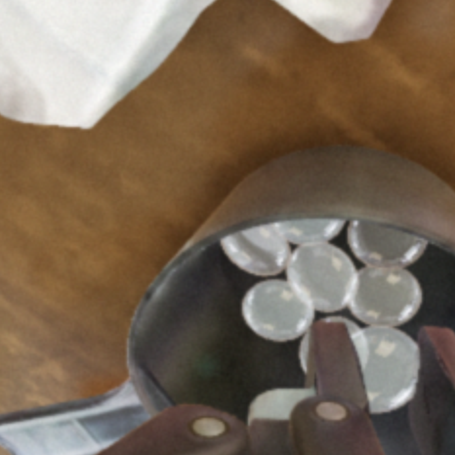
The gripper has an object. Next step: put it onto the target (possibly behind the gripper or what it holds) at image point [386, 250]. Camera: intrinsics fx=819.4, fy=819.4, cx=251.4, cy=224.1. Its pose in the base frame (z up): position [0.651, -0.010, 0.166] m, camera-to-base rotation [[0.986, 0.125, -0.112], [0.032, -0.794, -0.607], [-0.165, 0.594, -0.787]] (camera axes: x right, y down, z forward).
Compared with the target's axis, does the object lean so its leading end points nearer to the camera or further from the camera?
further
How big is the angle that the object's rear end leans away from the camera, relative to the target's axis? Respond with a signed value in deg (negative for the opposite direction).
-15
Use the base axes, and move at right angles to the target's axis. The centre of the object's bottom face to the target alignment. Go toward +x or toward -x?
+x
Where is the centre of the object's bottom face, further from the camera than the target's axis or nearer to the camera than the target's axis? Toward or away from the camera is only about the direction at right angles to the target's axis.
further
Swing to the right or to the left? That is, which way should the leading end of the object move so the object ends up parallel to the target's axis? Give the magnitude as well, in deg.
10° right
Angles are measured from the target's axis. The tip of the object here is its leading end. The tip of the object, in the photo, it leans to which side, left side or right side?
left
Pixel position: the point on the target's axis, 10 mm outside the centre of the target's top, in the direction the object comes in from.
[384, 277]
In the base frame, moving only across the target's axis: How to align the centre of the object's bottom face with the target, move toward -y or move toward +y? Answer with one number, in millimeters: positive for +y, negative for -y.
4
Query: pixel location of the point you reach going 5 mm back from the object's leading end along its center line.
[377, 373]
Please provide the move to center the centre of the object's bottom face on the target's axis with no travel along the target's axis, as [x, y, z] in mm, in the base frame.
[0.9, 3.7, 0.0]
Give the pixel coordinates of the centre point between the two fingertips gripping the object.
[375, 368]
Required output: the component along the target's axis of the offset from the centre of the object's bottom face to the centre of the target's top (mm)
33
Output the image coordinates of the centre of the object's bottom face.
[374, 360]
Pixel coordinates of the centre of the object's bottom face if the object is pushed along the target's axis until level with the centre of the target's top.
[380, 261]
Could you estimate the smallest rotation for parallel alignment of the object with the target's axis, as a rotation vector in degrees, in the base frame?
[15, -9, 0]
